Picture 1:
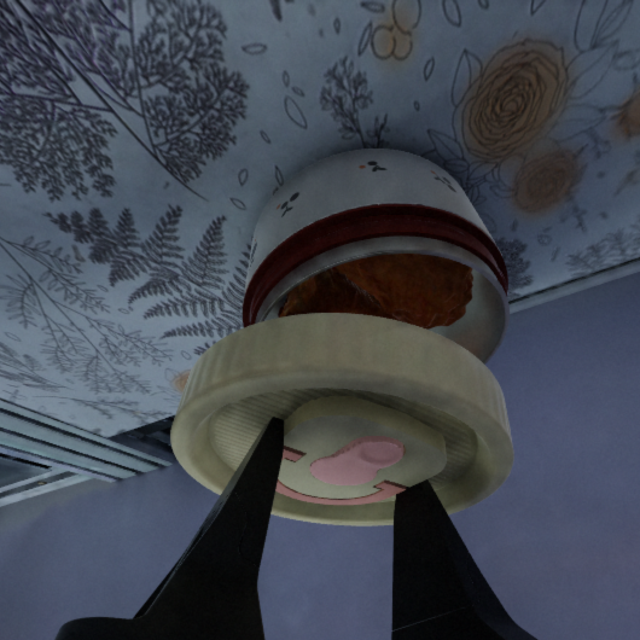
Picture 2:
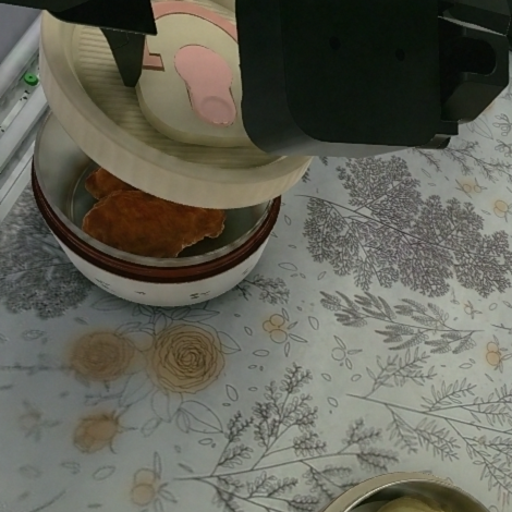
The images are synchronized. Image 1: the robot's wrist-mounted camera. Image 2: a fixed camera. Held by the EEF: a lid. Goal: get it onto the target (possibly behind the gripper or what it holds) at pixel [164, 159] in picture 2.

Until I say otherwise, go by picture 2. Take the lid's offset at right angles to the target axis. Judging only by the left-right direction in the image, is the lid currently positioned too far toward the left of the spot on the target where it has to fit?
No
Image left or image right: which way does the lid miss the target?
Image right
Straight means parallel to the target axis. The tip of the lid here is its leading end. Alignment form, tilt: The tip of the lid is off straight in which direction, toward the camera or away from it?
The tip is off straight by 3° toward the camera.
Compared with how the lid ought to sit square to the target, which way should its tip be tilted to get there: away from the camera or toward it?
Away from the camera
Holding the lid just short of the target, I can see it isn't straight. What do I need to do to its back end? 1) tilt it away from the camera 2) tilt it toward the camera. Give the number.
2
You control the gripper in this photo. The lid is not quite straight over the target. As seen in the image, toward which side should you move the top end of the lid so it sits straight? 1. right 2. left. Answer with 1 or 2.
2
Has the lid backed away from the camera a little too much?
Yes
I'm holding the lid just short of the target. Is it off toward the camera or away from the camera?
It's off away from the camera.
